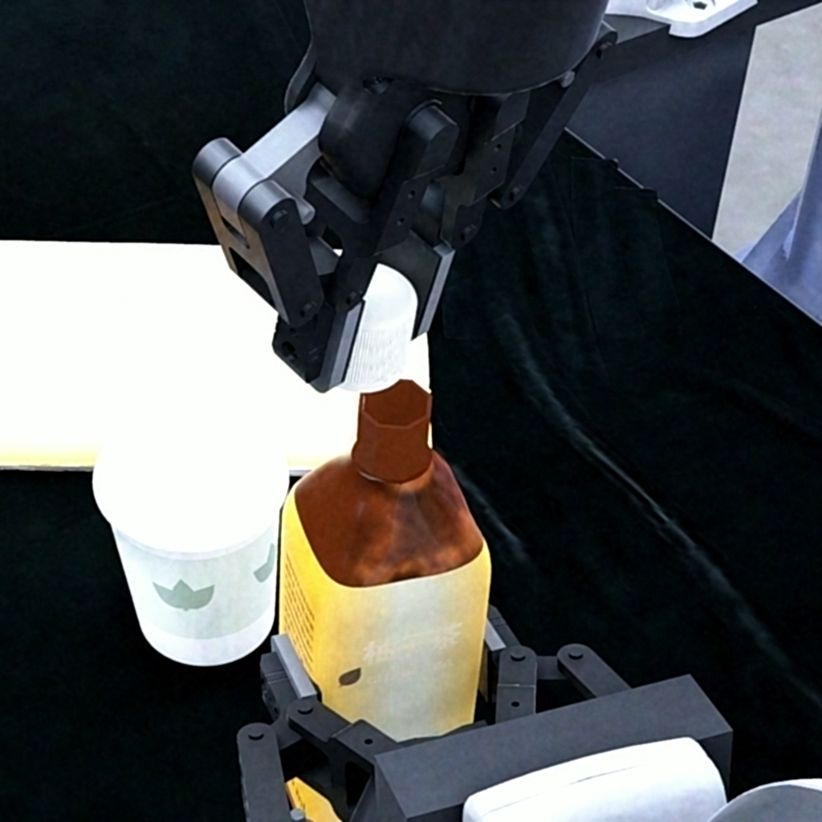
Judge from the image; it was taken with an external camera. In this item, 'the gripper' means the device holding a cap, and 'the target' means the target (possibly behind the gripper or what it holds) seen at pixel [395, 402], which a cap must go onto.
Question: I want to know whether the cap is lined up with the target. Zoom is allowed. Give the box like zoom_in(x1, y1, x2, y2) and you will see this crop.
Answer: zoom_in(230, 180, 510, 460)
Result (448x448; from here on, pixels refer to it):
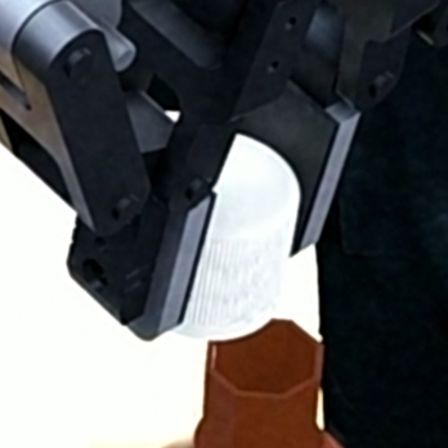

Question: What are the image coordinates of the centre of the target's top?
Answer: [264, 356]

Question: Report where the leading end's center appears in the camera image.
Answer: [202, 284]

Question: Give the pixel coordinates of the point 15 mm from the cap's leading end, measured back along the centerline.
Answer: [212, 223]

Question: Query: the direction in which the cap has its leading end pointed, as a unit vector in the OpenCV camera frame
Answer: [-0.14, 0.70, 0.70]

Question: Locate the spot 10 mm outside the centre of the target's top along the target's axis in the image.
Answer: [266, 318]

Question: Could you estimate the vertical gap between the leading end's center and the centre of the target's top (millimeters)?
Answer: 20.3

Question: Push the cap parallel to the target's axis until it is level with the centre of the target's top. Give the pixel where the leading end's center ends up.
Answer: [198, 364]

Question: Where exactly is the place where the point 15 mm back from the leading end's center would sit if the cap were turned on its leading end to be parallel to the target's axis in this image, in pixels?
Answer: [205, 223]

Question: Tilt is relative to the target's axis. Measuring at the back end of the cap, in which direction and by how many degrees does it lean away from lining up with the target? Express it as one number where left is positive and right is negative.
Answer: -5°

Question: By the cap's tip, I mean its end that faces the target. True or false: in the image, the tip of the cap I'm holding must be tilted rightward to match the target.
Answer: True

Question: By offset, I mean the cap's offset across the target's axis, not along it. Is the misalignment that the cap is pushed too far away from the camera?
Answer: No

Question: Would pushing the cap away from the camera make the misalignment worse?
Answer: No

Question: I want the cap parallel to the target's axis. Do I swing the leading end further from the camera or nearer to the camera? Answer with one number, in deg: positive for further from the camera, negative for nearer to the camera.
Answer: 0

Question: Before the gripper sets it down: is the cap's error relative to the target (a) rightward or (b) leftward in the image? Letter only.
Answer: b

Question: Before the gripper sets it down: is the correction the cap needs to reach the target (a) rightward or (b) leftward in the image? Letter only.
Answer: a
